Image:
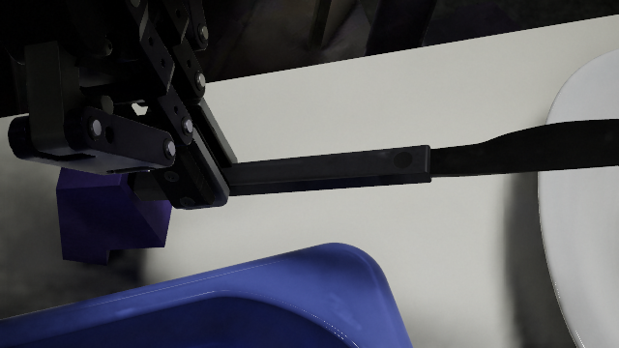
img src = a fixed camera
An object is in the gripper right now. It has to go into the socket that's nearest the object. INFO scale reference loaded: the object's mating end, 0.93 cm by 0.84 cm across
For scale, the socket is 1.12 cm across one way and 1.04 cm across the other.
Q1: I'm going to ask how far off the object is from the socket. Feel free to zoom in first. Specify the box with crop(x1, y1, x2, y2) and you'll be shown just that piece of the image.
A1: crop(90, 150, 200, 260)
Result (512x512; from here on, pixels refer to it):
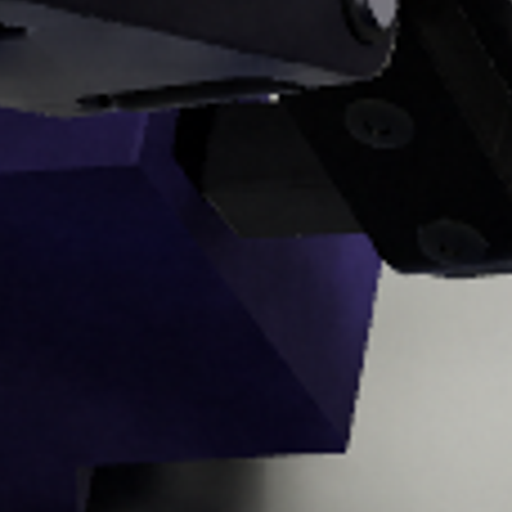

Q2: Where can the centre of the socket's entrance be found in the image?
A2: (205, 128)

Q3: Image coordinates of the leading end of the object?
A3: (225, 171)

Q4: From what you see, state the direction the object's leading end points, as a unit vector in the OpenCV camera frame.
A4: [-0.96, 0.08, 0.28]

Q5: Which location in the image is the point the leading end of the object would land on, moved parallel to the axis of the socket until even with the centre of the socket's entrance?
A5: (191, 174)

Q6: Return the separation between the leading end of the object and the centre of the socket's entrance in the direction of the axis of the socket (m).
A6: 0.003 m

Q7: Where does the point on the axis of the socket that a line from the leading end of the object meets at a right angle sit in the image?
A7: (240, 126)

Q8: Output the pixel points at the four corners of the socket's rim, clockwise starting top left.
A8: (193, 37), (241, 104), (218, 219), (169, 152)

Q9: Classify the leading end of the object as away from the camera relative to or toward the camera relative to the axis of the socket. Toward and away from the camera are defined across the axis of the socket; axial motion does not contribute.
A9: Toward

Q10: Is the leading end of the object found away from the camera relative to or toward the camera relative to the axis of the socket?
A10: Toward

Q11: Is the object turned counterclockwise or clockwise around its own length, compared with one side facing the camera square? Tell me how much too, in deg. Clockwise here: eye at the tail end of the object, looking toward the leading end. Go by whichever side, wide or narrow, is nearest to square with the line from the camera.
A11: Clockwise, 32.2°
